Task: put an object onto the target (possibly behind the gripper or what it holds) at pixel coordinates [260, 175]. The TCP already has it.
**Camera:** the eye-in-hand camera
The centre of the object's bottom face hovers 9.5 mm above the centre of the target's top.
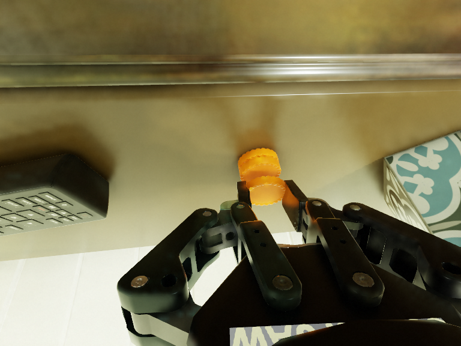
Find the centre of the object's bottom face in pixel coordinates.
(264, 187)
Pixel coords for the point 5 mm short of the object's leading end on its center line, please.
(265, 193)
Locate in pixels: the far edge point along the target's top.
(263, 185)
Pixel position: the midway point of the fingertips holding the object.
(264, 192)
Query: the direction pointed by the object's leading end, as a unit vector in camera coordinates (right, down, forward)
[-0.04, -0.79, 0.61]
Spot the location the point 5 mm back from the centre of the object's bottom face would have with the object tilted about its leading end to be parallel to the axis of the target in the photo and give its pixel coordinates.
(265, 193)
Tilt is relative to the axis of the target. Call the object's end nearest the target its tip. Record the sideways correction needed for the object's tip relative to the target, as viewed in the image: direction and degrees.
Left, 3.3°
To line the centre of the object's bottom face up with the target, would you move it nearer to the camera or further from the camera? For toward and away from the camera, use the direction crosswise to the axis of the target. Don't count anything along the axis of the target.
nearer
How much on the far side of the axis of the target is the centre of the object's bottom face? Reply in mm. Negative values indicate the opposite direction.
3.2
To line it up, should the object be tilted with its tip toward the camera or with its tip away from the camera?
Tilt it 5.3° with its tip toward the camera.
